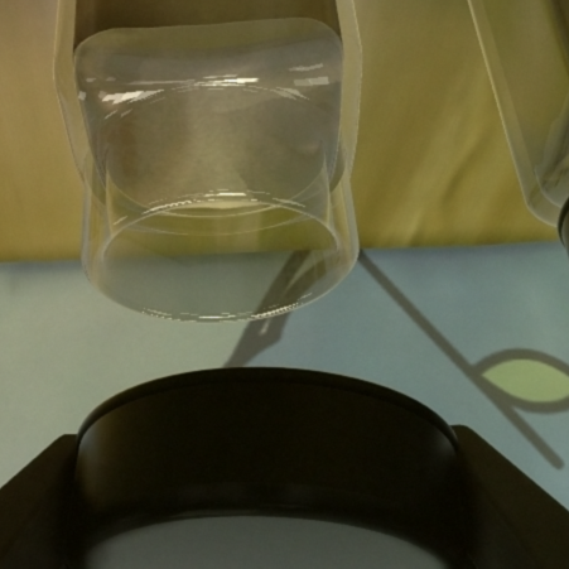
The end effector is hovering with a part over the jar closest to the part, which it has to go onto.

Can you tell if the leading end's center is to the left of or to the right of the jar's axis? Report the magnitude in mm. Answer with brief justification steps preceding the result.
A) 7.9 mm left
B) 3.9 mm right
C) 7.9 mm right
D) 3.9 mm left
Leading end at [267, 456], jar at [223, 268]
Gap along the axis ≈ 26.8 mm
Pushed straight on, it lands at [251, 251]
Its miss has a component of 29.1 px right
Scale that way ≈ 7.5 px/mm
Offset = 29.1 / 7.5 = 3.9 mm
Answer: B

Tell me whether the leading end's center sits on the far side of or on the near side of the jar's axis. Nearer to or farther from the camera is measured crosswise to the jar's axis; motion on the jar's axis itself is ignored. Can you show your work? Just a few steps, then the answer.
Leading end at [267, 456], jar at [223, 268]
Gap along the axis ≈ 26.8 mm
Pushed straight on, it lands at [251, 251]
Its miss has a component of 14.9 px to the near side
Scale that way ≈ 3.57 px/mm
Offset = 14.9 / 3.57 = 4.2 mm
Answer: Near side

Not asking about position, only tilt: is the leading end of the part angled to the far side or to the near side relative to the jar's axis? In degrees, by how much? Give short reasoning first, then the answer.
If it were straight, the part would be seen about 74° from end-on
It's seen about 67° from end-on
Its back end leans 74 - 67 = 7° to the near side, so its leading end points to the far side
Answer: Far side, 7 degrees

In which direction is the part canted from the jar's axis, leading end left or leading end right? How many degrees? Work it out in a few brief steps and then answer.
Leading end at [267, 456]
10 mm back along its center line: [265, 545]
If it were straight, that would be at [275, 548]
The difference has a component of 9.8 px left
At about 9.23 px/mm, that's 9.8 / 9.23 = 1.1 mm
Its back end leans asin(1.1 / 10) = 6° that way, so its leading end points right
Answer: Right, 6 degrees
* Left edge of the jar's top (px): [83, 279]
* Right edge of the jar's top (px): [361, 258]
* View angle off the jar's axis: 62 degrees
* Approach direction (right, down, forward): [-0.08, -0.82, 0.56]
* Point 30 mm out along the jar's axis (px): [236, 497]
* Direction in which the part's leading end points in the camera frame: [0.03, -0.76, 0.65]
